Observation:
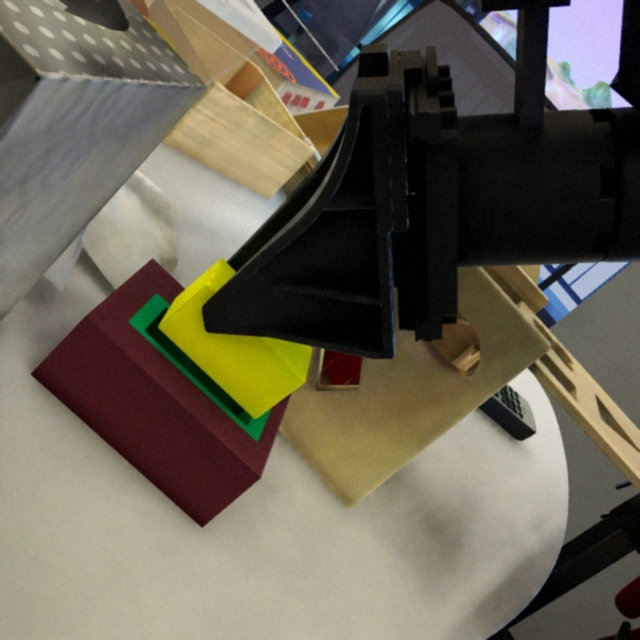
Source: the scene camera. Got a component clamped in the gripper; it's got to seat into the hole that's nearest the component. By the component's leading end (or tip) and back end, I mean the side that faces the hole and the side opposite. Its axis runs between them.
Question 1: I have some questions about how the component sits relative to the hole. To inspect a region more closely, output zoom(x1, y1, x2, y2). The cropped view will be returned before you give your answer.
zoom(110, 290, 310, 490)
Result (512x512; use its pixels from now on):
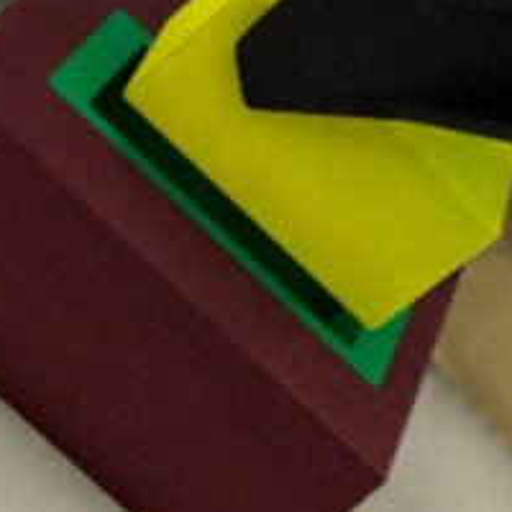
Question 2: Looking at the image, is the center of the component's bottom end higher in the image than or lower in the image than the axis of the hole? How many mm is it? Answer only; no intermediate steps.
lower, 1 mm
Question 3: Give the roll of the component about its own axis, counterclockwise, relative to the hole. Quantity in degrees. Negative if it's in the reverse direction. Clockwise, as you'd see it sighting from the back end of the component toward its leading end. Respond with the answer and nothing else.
5.4
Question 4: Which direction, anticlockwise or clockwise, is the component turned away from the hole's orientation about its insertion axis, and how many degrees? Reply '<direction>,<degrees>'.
anticlockwise,5.4
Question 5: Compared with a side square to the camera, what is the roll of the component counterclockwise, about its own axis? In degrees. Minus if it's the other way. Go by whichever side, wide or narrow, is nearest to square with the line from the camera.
13.9
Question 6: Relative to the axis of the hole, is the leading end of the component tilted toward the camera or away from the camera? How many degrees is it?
away, 2.7°
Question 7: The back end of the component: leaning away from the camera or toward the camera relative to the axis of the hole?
toward
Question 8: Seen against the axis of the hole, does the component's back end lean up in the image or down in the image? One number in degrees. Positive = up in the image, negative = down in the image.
-3.7
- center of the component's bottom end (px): (266, 175)
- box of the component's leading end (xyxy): [118, 21, 397, 334]
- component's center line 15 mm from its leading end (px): (327, 126)
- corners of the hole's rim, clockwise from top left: (143, 42), (385, 271), (351, 350), (87, 103)
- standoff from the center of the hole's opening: 5 mm
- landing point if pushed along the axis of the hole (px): (246, 194)
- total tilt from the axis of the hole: 4.6°
